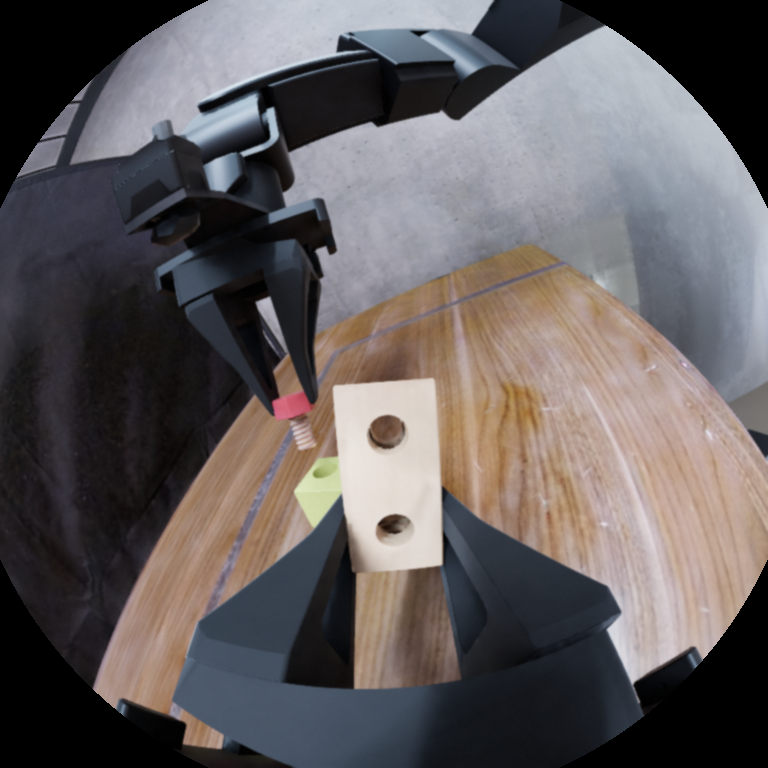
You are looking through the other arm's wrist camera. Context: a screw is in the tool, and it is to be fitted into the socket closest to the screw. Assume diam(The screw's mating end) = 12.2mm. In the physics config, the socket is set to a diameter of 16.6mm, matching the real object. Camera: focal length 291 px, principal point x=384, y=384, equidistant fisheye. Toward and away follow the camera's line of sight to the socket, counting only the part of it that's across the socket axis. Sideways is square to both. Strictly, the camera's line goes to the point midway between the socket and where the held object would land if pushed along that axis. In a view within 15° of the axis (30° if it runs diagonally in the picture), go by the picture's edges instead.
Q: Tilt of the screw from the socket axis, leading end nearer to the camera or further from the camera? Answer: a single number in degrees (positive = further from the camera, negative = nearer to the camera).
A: -8
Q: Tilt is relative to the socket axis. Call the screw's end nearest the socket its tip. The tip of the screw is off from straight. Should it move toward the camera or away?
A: away
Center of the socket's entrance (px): x=325, y=470
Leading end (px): x=308, y=447
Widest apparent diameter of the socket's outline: 26 px
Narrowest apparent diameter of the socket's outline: 12 px
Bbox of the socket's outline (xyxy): [312, 463, 337, 478]
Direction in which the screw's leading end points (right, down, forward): [0.28, 0.95, 0.12]
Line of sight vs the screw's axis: 76°
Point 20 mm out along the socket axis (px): x=313, y=443
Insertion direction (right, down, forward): [0.27, 0.93, 0.26]
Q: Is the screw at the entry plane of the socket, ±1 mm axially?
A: No
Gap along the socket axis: 18.6 mm
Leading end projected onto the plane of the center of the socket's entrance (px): x=319, y=472
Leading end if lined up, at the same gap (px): x=314, y=445
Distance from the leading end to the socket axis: 4.0 mm
